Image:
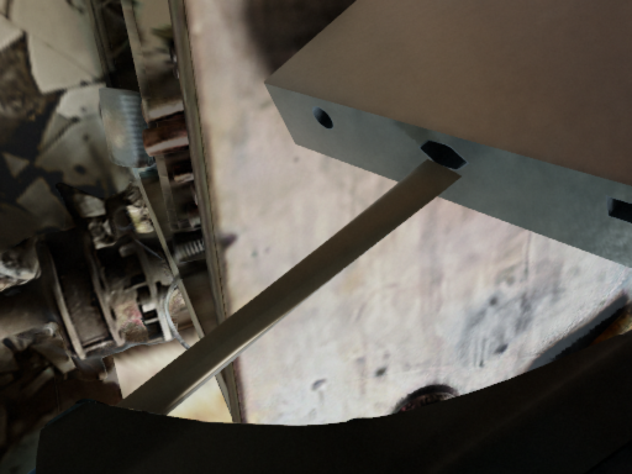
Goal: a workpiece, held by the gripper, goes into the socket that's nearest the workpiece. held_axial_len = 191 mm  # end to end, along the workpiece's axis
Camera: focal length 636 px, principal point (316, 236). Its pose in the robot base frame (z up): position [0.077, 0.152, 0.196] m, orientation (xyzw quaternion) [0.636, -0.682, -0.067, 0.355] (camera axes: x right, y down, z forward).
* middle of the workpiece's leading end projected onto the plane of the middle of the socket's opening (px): (449, 161)
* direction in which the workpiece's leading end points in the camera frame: [0.77, -0.60, 0.22]
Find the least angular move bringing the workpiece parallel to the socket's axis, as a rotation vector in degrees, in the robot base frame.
[8, 3, 2]
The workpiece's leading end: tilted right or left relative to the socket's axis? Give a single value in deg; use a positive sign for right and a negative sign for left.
7
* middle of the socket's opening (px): (442, 155)
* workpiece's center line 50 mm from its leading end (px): (296, 286)
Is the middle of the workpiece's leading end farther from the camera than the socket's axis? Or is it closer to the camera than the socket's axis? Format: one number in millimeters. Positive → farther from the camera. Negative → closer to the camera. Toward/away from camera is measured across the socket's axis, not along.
0.1
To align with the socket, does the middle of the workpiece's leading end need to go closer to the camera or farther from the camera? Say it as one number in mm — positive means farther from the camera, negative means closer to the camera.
-0.1
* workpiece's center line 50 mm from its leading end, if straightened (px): (316, 303)
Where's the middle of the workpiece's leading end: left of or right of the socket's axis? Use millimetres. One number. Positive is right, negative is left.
2.5
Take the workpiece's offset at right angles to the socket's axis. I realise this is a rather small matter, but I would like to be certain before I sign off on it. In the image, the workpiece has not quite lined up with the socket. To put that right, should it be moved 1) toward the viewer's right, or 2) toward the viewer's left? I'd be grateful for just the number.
2
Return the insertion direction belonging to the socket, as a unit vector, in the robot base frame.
[0.43, -0.84, -0.33]
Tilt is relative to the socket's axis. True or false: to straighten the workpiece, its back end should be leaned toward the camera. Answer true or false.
true
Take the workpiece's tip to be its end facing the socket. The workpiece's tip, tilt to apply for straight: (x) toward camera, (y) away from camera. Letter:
y
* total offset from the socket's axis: 2.5 mm
